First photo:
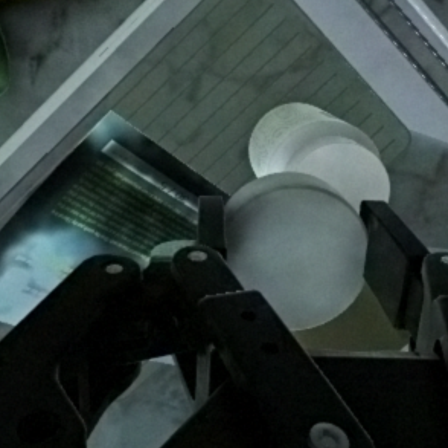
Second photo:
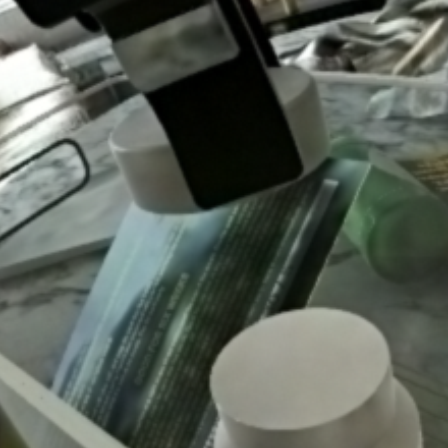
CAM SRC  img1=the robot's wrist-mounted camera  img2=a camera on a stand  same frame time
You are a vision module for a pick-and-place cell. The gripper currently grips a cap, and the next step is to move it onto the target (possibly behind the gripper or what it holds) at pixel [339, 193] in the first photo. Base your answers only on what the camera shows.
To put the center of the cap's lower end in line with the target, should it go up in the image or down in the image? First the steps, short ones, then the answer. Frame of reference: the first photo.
Leading end at (285, 241), target at (339, 193)
Gap along the axis ≈ 37.7 mm
Pushed straight on, it lands at (267, 206)
Its miss has a component of 12.7 px down in the image
Scale that way ≈ 2.44 px/mm
Offset = 12.7 / 2.44 = 5.2 mm
=> up
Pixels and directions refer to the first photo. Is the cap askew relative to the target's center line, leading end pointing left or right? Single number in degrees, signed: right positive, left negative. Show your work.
Leading end at (285, 241)
10 mm back along its center line: (290, 253)
If it were straight, that would be at (290, 252)
The difference has a component of 0.5 px left
At about 3.23 px/mm, that's 0.5 / 3.23 = 0.2 mm
Its tail end leans asin(0.2 / 10) = 1° that way, so its leading end points right
=> 1
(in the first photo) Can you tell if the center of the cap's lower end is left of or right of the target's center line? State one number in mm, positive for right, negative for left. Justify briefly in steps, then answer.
Leading end at (285, 241), target at (339, 193)
Gap along the axis ≈ 37.7 mm
Pushed straight on, it lands at (267, 206)
Its miss has a component of 70.7 px left
Scale that way ≈ 2.51 px/mm
Offset = 70.7 / 2.51 = 28.2 mm
=> -28.2
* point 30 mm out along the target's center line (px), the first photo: (363, 217)
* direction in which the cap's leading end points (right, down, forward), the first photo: [-0.01, -0.22, 0.98]
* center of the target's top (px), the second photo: (298, 362)
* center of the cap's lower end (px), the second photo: (230, 164)
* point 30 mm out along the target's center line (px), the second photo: (267, 247)
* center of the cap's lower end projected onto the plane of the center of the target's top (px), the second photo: (269, 296)
